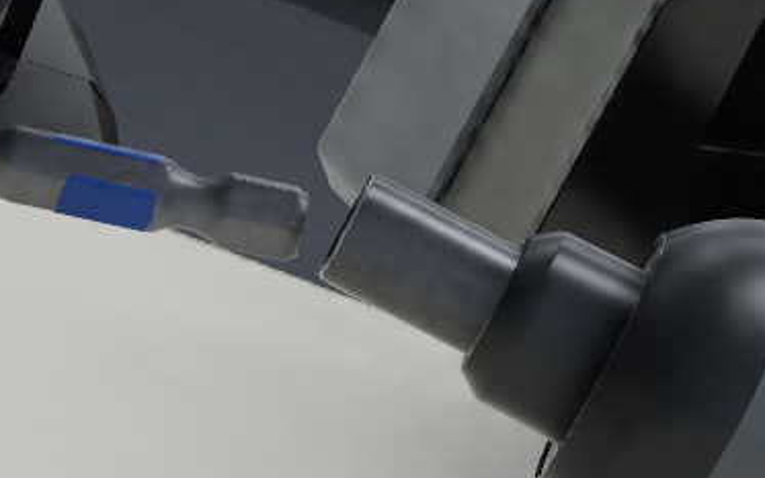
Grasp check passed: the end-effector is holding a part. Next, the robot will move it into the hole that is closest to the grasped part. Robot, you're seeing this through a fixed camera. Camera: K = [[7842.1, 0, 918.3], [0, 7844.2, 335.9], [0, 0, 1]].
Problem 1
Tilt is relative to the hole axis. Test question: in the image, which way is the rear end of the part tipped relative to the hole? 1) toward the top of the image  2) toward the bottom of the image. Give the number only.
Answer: 2
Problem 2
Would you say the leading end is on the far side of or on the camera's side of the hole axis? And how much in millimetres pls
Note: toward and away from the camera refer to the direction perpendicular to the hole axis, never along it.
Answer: Can't tell exactly from this view: somewhere between 6.0 mm to the camera's side and 17.0 mm to the far side. A closer look or another angle would help.
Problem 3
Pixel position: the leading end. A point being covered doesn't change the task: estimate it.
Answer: (302, 226)
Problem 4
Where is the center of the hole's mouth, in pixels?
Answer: (345, 224)
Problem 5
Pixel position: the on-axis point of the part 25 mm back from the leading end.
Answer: (18, 164)
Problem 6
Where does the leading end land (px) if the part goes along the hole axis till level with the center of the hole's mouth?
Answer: (332, 242)
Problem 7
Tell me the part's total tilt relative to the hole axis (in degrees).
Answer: 15 deg
